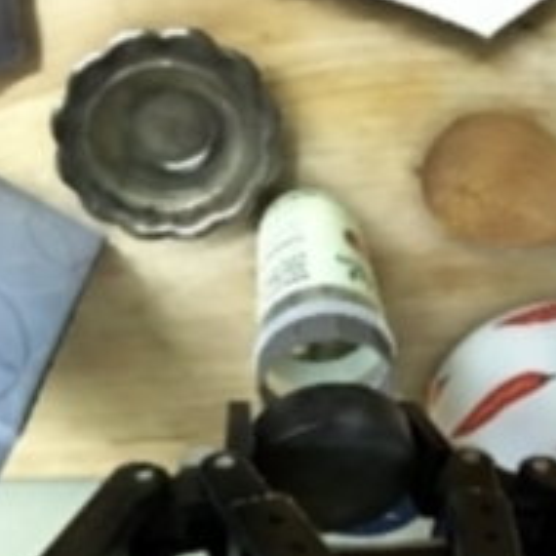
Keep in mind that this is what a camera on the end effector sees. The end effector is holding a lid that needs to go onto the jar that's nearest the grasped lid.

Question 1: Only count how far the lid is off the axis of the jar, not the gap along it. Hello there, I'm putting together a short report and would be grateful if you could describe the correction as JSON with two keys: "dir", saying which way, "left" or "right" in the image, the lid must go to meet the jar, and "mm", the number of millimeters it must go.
{"dir": "right", "mm": 2.2}
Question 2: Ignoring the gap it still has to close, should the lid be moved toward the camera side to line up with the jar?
Yes
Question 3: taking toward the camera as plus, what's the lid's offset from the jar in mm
-8.8 mm
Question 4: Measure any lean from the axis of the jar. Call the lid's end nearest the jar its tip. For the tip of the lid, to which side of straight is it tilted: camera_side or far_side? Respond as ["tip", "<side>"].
["tip", "far_side"]
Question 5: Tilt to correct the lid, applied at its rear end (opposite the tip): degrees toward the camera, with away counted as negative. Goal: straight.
-4.5°
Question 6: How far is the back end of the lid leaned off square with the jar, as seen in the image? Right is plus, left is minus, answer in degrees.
4.0°
